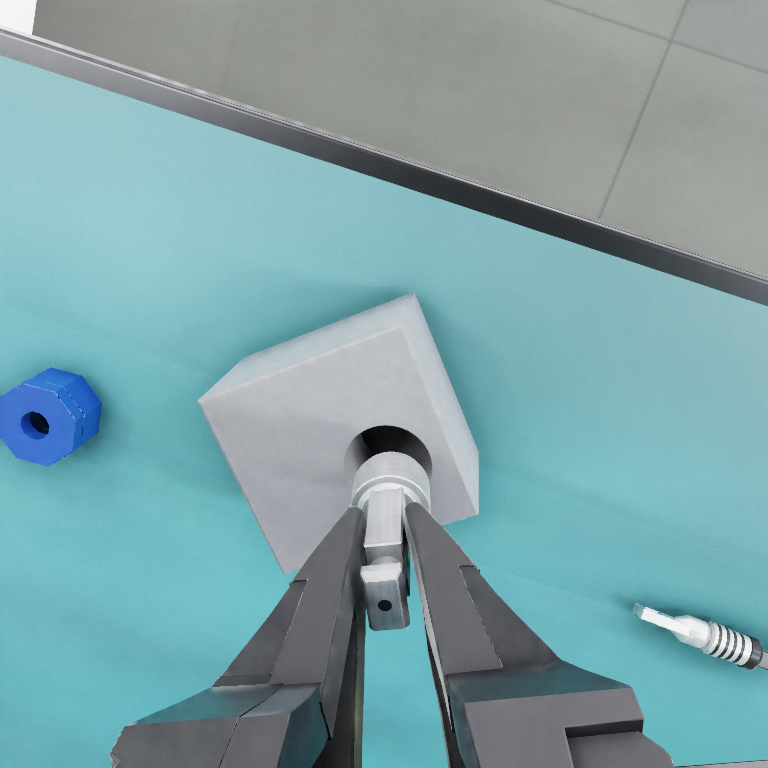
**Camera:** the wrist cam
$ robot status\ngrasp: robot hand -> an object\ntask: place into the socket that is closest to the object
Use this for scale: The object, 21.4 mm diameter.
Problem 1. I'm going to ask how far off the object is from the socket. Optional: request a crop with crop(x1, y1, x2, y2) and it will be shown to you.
crop(190, 370, 530, 710)
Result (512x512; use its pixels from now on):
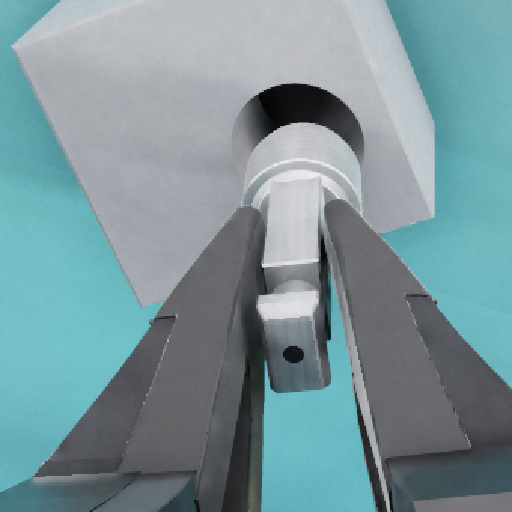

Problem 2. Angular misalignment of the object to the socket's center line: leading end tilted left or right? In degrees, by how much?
Left, 5°

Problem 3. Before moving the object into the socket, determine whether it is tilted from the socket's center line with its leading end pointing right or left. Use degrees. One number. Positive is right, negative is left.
-5

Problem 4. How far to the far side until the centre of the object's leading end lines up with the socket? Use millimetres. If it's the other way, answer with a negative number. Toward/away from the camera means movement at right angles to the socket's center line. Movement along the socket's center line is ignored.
1.8

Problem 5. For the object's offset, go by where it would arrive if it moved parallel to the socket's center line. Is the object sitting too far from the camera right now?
No

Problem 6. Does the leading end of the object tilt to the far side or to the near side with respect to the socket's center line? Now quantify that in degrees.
Near side, 1°

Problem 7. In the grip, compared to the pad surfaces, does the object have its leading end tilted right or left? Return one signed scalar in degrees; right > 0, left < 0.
1

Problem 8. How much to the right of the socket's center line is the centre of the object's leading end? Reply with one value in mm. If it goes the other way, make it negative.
2.3

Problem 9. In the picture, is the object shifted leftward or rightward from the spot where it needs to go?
It's shifted rightward.

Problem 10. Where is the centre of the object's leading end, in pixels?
[303, 169]

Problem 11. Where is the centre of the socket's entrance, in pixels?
[297, 146]

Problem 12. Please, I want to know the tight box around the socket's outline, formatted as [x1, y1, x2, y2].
[231, 83, 364, 206]

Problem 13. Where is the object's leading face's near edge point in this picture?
[316, 121]

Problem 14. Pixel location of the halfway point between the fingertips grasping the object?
[295, 232]

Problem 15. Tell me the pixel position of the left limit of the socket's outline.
[232, 128]

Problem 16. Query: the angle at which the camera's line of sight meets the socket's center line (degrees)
25°

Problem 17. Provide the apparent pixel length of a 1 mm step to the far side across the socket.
4.5

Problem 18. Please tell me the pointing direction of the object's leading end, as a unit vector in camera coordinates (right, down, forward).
[0.04, -0.35, 0.94]

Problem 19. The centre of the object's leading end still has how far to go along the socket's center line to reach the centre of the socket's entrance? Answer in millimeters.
13.0 mm

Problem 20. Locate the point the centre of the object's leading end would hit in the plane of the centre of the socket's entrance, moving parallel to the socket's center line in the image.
[310, 141]

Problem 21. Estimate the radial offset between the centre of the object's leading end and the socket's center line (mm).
2.9 mm
